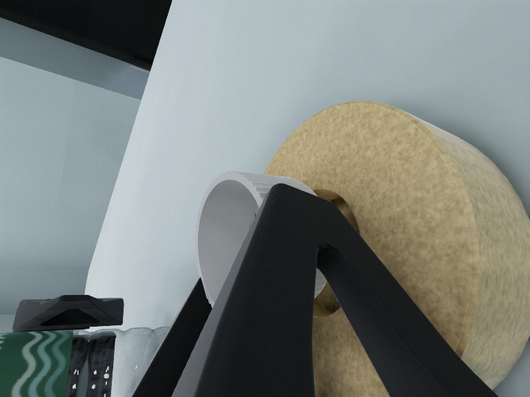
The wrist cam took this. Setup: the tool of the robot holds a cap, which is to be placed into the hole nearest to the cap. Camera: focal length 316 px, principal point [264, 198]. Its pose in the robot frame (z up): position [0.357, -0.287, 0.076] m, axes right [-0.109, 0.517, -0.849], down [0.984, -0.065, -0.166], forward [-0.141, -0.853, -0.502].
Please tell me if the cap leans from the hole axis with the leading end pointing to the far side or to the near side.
far side

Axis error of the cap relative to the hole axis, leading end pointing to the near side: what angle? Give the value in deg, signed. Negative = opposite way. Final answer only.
-6.1

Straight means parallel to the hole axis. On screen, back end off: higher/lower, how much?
Lower, 8.2°

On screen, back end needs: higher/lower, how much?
Higher, 8.2°

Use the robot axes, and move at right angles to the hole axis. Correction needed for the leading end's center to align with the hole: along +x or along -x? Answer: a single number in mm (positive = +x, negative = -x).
1.6

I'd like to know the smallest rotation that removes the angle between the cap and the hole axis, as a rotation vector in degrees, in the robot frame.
[6, -8, 0]

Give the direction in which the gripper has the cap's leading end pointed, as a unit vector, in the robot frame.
[-0.14, -0.10, -0.98]

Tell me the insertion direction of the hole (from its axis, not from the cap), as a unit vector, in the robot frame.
[0.00, 0.00, -1.00]

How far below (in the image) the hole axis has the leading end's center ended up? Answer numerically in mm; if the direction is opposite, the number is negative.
-1.6

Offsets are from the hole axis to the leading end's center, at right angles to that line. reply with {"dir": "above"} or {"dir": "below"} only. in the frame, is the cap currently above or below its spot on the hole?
{"dir": "above"}
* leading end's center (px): [287, 241]
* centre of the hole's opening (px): [312, 250]
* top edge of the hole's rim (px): [317, 189]
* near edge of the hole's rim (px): [361, 256]
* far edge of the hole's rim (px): [277, 246]
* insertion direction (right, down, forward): [0.85, 0.17, 0.50]
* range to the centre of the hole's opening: 8.3 cm
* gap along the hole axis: 8.2 mm
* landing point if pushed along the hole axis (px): [313, 244]
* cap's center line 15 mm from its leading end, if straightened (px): [231, 234]
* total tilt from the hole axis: 10.2 deg
